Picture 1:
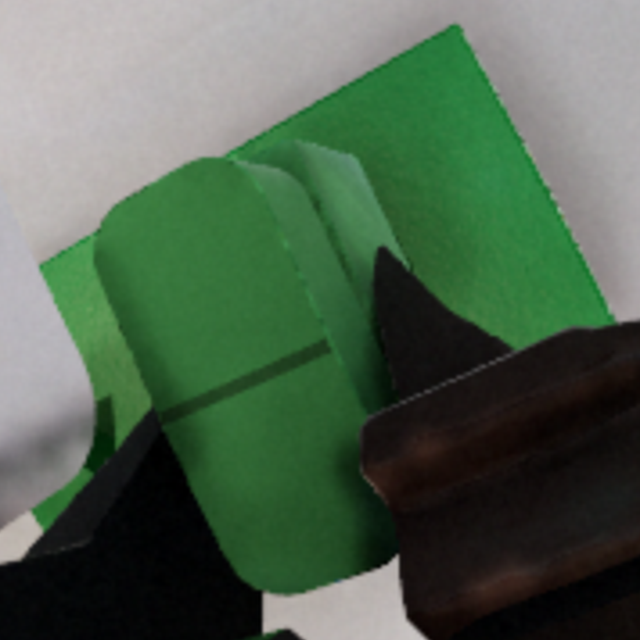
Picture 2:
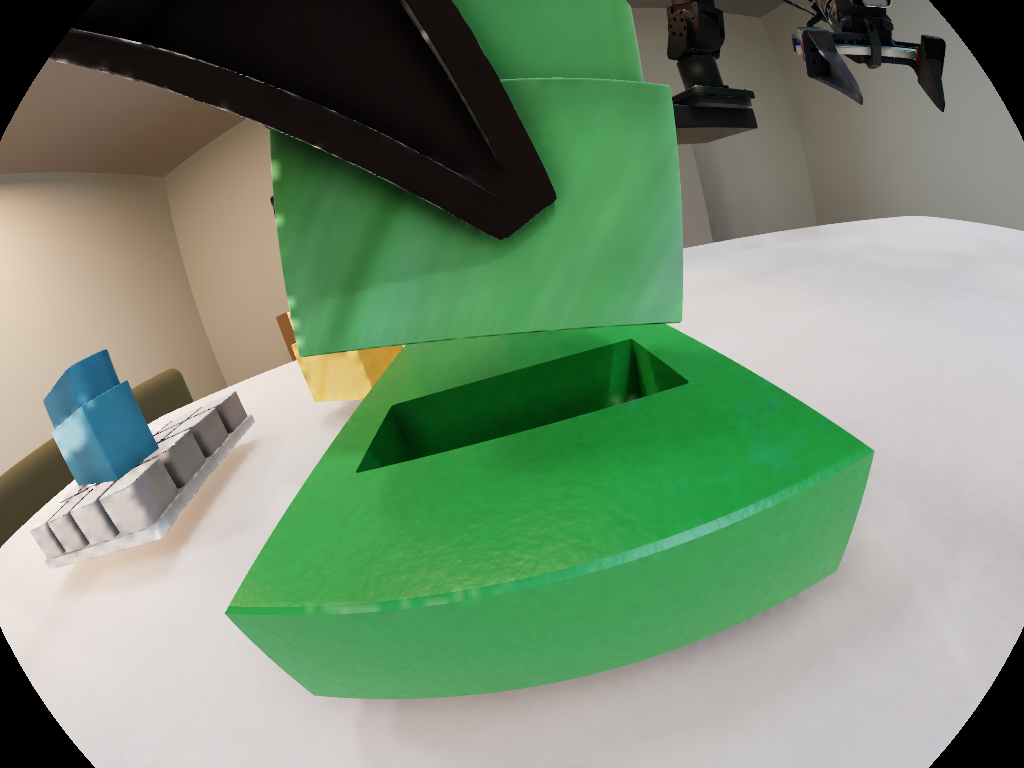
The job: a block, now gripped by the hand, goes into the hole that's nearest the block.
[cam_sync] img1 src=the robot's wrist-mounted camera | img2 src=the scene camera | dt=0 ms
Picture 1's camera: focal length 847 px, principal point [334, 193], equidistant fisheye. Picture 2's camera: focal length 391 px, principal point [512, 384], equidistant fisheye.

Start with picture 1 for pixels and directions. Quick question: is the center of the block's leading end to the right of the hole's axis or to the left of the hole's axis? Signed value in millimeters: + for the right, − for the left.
3
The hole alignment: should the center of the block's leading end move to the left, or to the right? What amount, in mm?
3 mm left
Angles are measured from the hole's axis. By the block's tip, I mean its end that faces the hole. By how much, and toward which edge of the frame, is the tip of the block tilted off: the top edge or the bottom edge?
10° toward the bottom edge
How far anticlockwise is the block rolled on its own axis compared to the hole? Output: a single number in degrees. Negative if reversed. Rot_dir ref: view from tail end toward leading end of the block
-1
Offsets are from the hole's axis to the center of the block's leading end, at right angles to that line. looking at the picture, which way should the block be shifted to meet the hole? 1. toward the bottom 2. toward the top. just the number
1
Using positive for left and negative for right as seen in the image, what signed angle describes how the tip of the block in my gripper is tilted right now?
-5°
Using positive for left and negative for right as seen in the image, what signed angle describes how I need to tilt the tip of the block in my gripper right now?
5°
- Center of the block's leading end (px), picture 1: [354, 332]
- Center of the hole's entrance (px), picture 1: [356, 313]
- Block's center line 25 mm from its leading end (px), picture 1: [315, 350]
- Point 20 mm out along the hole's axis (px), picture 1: [337, 341]
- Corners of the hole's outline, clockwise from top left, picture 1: [224, 219], [348, 150], [488, 405], [362, 460]
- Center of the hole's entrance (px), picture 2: [513, 396]
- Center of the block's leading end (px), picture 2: [488, 316]
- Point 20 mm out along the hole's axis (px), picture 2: [486, 303]
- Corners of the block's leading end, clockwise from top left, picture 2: [297, 358], [358, 318], [625, 293], [684, 323]
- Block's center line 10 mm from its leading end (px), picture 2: [483, 262]
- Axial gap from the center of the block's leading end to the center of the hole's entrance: 18 mm
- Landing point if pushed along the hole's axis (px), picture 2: [514, 403]
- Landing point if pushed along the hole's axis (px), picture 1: [369, 307]
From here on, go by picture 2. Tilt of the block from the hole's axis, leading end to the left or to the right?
Left
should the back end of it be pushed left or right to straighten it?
left
